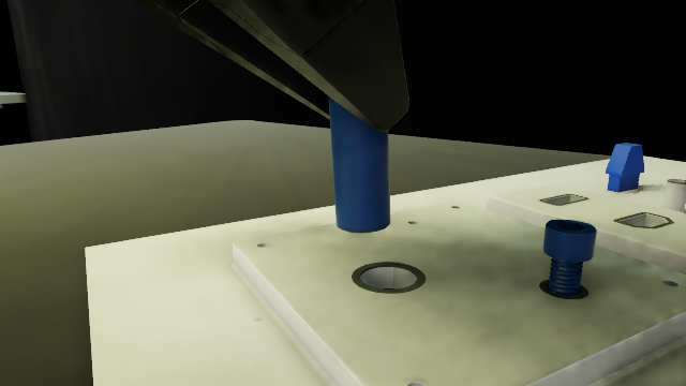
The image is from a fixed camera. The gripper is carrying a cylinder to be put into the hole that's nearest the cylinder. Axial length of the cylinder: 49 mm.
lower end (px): (363, 224)
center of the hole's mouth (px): (388, 276)
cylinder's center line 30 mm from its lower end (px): (359, 122)
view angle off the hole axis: 65°
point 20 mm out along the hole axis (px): (388, 213)
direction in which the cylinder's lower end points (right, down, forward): [0.05, 0.96, 0.27]
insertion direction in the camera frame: [0.02, 0.97, 0.26]
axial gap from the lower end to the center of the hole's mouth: 16.2 mm
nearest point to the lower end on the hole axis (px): (388, 225)
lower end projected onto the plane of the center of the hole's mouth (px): (363, 274)
